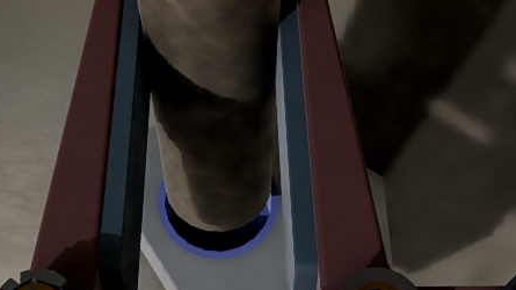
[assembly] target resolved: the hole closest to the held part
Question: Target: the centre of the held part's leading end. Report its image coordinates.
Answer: (218, 186)
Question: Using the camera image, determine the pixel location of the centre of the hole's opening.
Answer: (217, 199)
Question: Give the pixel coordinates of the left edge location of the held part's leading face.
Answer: (167, 191)
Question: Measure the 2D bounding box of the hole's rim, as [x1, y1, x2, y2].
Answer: [165, 151, 271, 251]
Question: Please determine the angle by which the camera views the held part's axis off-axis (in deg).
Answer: 26.8
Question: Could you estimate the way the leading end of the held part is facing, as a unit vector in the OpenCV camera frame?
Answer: [0.06, 0.52, 0.85]
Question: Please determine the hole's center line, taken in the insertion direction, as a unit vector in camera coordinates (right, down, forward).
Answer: [0.08, 0.43, 0.90]
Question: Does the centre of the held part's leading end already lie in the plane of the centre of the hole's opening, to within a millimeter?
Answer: No
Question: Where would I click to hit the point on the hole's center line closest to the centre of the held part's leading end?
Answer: (215, 179)
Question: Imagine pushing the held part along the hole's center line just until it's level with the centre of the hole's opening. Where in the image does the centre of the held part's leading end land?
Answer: (220, 206)
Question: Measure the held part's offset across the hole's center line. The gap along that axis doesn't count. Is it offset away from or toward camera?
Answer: Toward
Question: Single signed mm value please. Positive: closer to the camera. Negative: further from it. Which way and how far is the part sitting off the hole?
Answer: 1.8
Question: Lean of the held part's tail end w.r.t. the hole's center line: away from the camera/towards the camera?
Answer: Away
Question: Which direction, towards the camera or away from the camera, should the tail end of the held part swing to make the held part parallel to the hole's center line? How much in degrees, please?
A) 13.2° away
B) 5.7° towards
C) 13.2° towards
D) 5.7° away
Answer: B
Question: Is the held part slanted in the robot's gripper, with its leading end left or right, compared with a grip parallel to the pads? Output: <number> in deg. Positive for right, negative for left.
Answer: -0.1
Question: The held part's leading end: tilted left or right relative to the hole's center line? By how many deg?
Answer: 1.3° left
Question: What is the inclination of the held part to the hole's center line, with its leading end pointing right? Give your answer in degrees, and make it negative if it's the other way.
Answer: -1.3
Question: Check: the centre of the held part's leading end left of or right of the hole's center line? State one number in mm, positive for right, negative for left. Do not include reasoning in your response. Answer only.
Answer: 0.5
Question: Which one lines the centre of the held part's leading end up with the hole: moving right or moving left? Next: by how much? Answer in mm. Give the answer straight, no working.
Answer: 0.5 mm left
